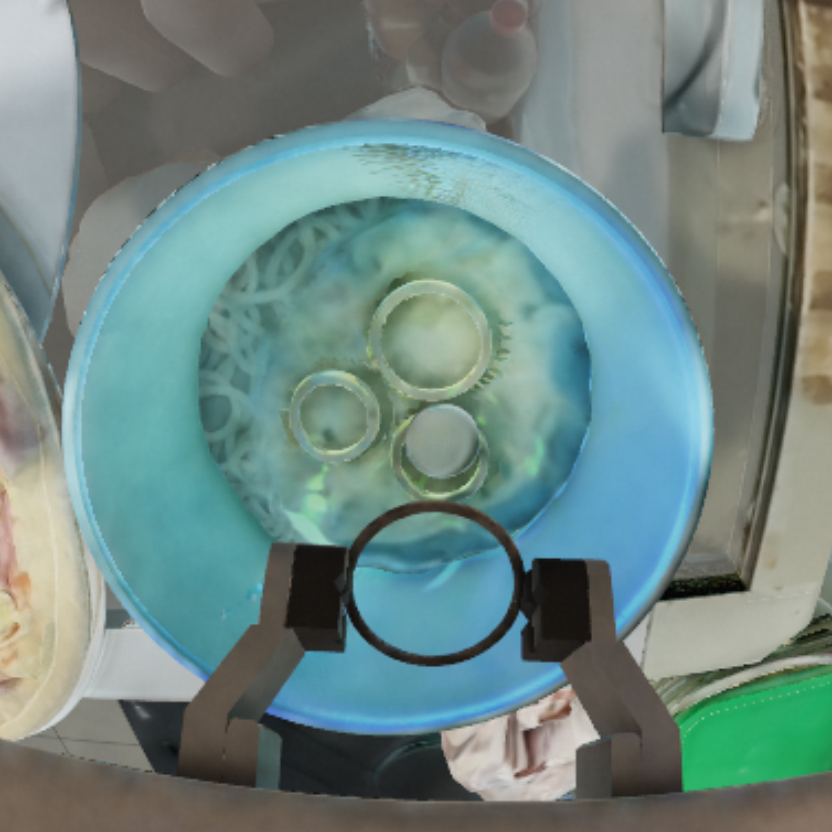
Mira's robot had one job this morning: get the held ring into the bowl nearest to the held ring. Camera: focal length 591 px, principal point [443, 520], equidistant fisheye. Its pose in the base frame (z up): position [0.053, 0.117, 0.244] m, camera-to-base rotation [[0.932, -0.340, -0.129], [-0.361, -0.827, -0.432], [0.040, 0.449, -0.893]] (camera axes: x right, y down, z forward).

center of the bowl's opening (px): [377, 489]
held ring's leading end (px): [433, 585]
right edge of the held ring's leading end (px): [523, 588]
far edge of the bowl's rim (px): [376, 726]
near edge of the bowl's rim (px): [393, 137]
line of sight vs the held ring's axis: 26 degrees
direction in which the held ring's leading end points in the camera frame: [-0.04, -0.34, 0.94]
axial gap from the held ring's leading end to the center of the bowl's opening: 21 mm
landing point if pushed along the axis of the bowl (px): [431, 537]

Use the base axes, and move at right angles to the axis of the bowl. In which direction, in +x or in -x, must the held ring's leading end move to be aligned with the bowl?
-x

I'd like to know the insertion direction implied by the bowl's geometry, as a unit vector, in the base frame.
[0.00, 0.00, -1.00]

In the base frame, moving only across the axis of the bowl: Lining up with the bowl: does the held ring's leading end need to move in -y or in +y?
+y

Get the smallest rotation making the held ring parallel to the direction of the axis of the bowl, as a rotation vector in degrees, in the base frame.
[6, -3, 0]

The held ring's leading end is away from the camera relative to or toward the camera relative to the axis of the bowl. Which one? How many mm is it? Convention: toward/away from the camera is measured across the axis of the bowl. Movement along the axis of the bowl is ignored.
away, 12 mm

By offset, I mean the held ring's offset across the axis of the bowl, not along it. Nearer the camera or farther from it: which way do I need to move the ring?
Nearer the camera.

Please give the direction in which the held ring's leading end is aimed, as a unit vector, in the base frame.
[-0.05, -0.11, -0.99]

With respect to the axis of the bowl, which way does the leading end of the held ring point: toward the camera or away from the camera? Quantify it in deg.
away, 7 degrees

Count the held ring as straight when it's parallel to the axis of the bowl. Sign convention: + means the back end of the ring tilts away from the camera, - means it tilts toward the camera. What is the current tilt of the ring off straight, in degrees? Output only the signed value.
-7
